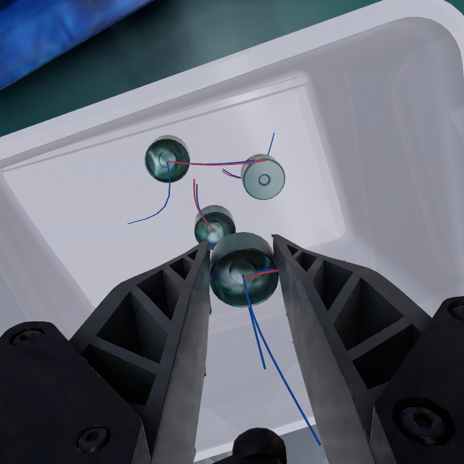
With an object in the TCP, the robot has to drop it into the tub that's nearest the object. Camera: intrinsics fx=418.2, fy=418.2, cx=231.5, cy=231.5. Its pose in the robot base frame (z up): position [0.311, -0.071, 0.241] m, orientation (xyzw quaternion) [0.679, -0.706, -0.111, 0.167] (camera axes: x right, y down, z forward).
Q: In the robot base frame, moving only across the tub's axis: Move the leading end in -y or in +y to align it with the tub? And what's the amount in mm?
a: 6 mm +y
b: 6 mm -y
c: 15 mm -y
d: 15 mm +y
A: d
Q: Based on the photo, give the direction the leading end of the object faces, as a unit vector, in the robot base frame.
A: [0.02, -0.06, -1.00]
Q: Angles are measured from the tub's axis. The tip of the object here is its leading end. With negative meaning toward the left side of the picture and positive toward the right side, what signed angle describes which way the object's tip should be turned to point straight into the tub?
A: -4°
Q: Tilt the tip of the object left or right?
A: Left
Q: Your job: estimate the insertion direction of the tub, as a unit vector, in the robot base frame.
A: [0.00, 0.00, -1.00]
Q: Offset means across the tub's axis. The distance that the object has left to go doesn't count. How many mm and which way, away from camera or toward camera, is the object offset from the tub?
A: 9 mm toward the camera.
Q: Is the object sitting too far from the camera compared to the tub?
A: No
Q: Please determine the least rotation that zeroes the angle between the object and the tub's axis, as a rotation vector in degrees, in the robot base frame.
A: [4, 1, 0]
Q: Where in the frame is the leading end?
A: [242, 260]
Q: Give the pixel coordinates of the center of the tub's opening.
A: [193, 289]
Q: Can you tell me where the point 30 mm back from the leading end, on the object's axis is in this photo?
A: [247, 318]
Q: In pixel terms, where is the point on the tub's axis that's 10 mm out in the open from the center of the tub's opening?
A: [193, 307]
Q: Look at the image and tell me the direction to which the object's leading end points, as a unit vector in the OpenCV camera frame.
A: [-0.02, -0.41, 0.91]
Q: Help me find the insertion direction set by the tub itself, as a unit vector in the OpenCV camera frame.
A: [-0.08, -0.38, 0.92]
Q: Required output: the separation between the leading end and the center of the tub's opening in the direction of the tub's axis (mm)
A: 1 mm
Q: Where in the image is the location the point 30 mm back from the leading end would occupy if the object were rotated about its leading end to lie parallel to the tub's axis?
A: [255, 316]
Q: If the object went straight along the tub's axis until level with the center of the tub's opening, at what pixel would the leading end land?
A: [241, 258]
